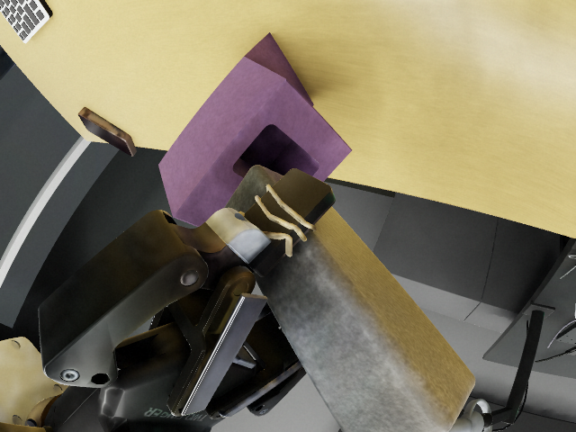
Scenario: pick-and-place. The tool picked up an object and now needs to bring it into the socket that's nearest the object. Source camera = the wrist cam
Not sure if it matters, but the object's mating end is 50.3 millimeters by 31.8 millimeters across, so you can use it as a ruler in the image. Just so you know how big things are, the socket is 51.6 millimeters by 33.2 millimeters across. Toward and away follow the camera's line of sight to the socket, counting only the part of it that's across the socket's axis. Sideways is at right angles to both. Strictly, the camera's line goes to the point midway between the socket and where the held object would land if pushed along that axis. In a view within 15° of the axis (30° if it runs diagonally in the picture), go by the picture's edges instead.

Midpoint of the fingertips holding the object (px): (342, 222)
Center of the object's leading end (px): (271, 200)
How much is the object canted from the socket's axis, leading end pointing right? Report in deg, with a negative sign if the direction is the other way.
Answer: 1
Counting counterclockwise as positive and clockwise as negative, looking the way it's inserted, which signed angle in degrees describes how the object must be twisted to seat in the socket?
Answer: -8°
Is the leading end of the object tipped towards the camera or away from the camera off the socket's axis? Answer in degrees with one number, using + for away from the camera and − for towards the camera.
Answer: 1
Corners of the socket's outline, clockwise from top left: (270, 121), (321, 165), (287, 203), (229, 169)
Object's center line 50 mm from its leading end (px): (322, 271)
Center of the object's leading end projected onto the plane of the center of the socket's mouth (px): (256, 179)
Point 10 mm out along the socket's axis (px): (287, 176)
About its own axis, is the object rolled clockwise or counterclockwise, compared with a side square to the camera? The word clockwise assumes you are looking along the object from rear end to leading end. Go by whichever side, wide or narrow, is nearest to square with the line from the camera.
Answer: Counterclockwise
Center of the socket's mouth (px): (279, 167)
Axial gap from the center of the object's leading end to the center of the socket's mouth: 20 mm
